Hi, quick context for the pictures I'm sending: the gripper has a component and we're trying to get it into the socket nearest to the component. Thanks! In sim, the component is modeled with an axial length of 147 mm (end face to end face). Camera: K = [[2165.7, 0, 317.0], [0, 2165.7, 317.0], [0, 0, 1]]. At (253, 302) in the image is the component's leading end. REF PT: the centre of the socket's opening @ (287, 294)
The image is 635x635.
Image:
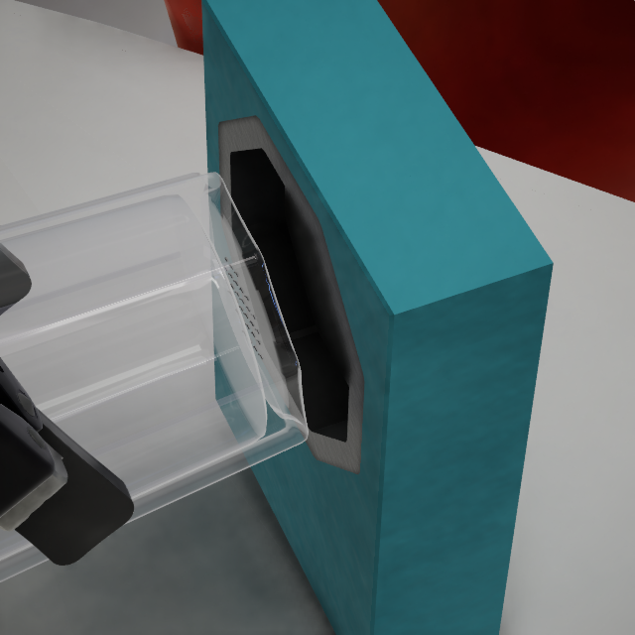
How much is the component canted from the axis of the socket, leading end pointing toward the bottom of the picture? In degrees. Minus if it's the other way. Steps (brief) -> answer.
Leading end at (253, 302)
50 mm back along its center line: (51, 376)
If it were straight, that would be at (50, 367)
The difference has a component of 8.5 px toward the bottom of the picture
At about 4.39 px/mm, that's 8.5 / 4.39 = 1.9 mm
Its rear end leans asin(1.9 / 50) = 2° that way, so its leading end points toward the top of the picture
Answer: -2
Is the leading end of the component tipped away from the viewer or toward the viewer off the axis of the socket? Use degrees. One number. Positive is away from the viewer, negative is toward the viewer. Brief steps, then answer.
If it were straight, the component would be seen about 76° from end-on
It's seen about 81° from end-on
Its rear end leans 81 - 76 = 5° away from the viewer, so its leading end points toward the viewer
Answer: -5
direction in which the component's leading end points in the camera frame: [0.92, -0.34, 0.19]
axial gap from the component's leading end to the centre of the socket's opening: 7.9 mm
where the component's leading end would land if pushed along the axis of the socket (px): (284, 292)
